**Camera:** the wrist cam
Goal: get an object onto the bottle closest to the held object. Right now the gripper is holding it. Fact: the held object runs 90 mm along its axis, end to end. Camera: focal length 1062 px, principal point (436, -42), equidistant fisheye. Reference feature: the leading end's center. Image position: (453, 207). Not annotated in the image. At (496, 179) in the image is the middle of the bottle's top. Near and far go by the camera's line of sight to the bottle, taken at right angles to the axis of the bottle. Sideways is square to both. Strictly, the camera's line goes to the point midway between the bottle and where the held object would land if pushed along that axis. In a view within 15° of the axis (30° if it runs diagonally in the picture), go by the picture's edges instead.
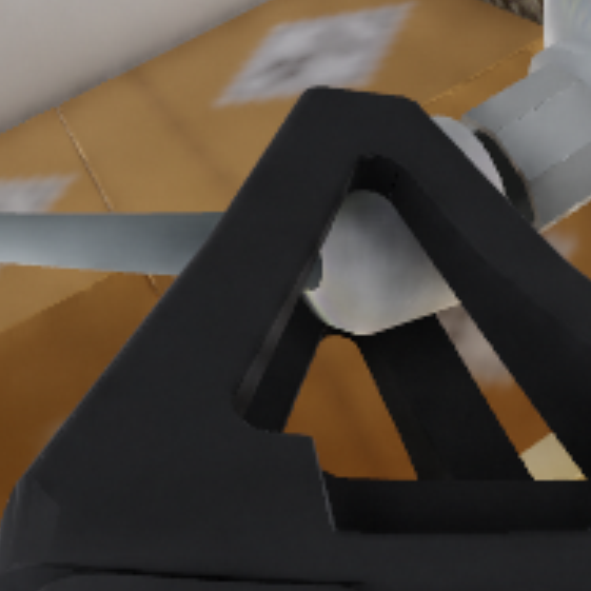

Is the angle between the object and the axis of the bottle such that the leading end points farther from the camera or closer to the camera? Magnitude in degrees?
farther, 17 deg
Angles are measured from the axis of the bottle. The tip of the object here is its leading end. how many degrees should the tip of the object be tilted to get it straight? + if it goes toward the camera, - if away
+17°
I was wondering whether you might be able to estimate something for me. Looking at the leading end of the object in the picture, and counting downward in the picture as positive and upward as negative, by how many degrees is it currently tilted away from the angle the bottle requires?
+12°
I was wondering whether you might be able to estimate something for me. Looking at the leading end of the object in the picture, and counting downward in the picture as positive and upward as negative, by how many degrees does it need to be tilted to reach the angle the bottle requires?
-12°
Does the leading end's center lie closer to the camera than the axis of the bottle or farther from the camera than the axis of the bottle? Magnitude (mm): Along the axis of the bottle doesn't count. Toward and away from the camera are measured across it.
closer, 0.2 mm
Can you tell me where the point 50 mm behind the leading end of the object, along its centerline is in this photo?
(92, 302)
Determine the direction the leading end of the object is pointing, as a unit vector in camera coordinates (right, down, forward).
[0.82, -0.11, 0.57]
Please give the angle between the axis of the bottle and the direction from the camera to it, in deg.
71 deg
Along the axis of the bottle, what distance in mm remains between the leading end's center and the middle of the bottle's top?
7.4 mm
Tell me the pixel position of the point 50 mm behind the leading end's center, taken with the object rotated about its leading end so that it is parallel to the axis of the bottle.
(121, 395)
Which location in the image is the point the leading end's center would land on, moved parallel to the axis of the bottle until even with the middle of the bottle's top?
(497, 179)
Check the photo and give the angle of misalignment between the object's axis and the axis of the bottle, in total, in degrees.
21 deg
